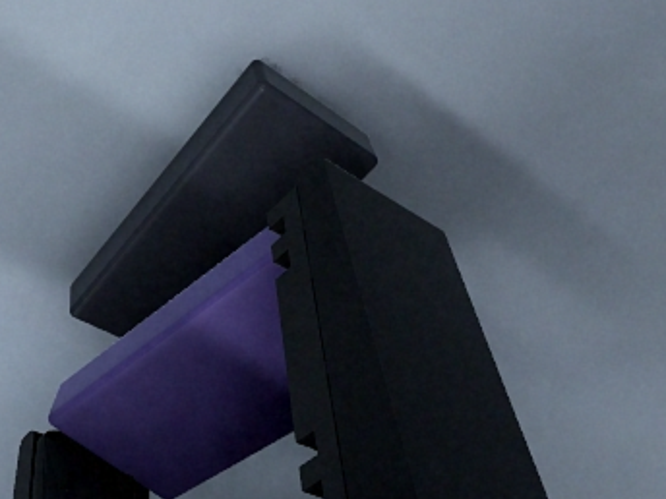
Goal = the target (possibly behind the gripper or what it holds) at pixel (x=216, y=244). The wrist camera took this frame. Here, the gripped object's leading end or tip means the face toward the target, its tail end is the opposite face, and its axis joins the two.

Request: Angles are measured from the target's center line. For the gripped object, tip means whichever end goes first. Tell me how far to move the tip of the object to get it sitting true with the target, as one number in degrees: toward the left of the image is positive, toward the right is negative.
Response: 14°

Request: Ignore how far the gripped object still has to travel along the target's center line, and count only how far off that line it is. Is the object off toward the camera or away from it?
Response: toward

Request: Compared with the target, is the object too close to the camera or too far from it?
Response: Too close

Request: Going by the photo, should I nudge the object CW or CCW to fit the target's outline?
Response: Nudge it 6° CCW.

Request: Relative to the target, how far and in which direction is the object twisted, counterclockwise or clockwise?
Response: It's twisted 6° clockwise.

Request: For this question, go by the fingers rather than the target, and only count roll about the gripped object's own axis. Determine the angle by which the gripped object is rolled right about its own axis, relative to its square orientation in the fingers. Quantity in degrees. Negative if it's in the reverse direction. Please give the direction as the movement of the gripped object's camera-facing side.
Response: 6

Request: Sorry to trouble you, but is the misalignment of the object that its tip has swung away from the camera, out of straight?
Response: Yes

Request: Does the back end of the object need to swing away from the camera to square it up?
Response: Yes

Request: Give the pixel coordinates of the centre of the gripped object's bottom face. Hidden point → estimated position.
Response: (237, 346)

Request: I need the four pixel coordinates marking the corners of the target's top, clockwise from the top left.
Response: (261, 78), (385, 163), (182, 370), (64, 318)

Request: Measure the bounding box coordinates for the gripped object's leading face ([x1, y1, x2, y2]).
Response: [58, 183, 445, 464]

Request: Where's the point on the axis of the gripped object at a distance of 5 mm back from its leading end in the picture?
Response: (231, 377)

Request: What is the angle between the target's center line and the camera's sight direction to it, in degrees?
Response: 38 deg

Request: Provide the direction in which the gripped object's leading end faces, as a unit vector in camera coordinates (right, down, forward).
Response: [0.12, -0.68, 0.72]

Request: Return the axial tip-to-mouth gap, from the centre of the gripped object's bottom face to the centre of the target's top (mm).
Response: 21.0 mm

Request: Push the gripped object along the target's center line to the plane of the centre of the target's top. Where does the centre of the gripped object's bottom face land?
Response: (217, 233)

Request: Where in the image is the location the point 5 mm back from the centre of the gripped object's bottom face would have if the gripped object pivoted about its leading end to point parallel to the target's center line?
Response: (242, 378)
